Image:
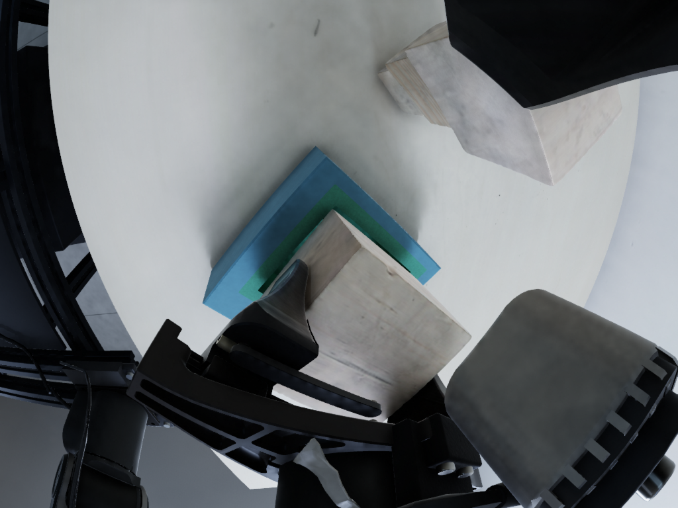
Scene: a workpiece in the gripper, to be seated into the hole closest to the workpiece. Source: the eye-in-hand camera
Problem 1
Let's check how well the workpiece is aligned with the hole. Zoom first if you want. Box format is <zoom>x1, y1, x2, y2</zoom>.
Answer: <zoom>200, 120, 500, 420</zoom>
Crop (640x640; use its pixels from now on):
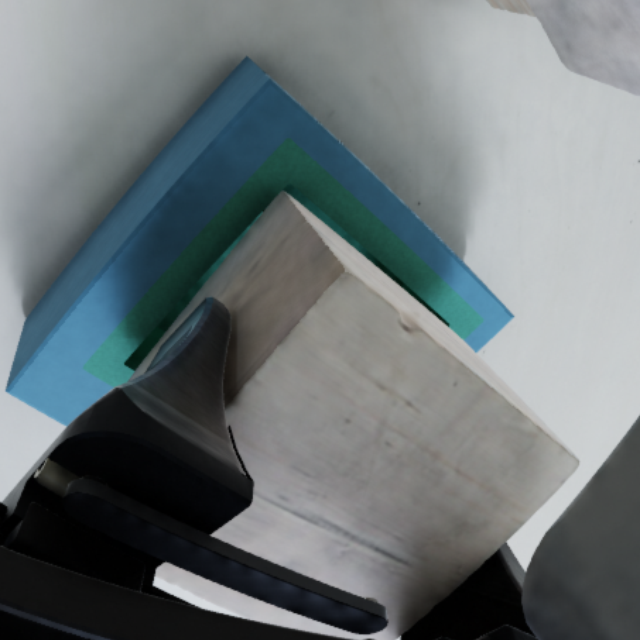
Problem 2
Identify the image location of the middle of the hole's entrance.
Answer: (293, 344)
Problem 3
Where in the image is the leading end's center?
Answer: (298, 359)
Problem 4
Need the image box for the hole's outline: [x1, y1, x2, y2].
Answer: [122, 182, 450, 464]
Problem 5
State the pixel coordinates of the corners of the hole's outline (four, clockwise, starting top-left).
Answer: (289, 182), (450, 324), (297, 464), (122, 363)
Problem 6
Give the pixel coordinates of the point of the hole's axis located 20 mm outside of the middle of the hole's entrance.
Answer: (307, 380)
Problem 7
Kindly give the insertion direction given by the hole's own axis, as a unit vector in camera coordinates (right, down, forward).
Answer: [-0.21, -0.47, 0.86]
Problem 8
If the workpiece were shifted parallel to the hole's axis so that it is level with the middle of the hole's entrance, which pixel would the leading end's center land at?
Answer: (291, 342)
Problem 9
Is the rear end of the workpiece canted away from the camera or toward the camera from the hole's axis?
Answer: Toward
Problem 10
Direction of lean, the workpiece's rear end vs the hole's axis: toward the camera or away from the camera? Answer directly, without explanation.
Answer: Toward
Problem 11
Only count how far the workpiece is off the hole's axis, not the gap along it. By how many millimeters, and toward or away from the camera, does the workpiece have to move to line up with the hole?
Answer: 1 mm away from the camera.
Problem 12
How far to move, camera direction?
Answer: 1 mm away from the camera.
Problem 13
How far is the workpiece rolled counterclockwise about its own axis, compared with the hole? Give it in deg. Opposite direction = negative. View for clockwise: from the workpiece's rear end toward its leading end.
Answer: 2
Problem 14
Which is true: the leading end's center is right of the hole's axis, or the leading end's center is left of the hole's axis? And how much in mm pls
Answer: 0 mm
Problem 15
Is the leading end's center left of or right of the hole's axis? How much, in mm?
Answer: 0 mm
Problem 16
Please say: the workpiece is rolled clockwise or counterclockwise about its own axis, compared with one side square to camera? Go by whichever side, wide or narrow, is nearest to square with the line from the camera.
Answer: Counterclockwise
